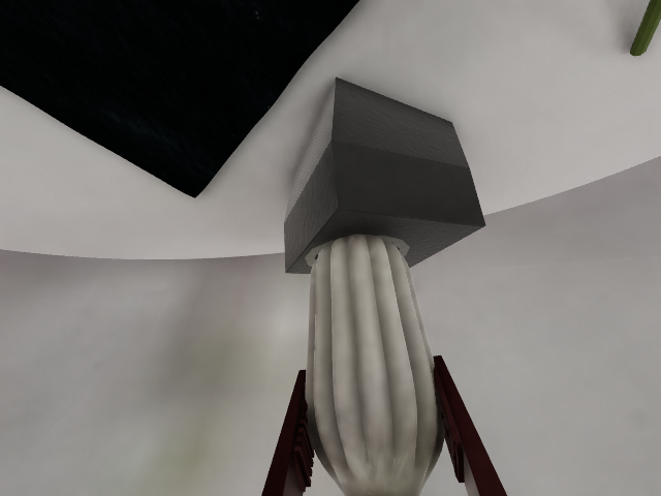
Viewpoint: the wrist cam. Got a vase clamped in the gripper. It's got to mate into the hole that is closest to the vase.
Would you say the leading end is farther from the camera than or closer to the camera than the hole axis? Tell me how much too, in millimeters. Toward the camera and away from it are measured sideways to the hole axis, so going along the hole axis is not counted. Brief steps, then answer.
Leading end at (357, 257), hole at (356, 256)
Gap along the axis ≈ 9.6 mm
Pushed straight in, it lands at (355, 243)
Its miss has a component of 13.0 px closer to the camera
Scale that way ≈ 0.53 px/mm
Offset = 13.0 / 0.53 = 24.5 mm
Answer: Closer, 24.5 mm

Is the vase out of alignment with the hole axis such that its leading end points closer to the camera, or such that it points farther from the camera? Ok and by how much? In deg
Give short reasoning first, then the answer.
If it were straight, the vase would be seen about 71° from end-on
It's seen about 52° from end-on
Its rear end leans 71 - 52 = 19° closer to the camera, so its leading end points farther from the camera
Answer: Farther, 19 degrees
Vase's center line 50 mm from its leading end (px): (365, 333)
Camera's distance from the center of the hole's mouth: 22.9 cm
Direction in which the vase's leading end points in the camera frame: [-0.03, -0.76, 0.64]
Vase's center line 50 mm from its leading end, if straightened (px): (367, 341)
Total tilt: 19 degrees
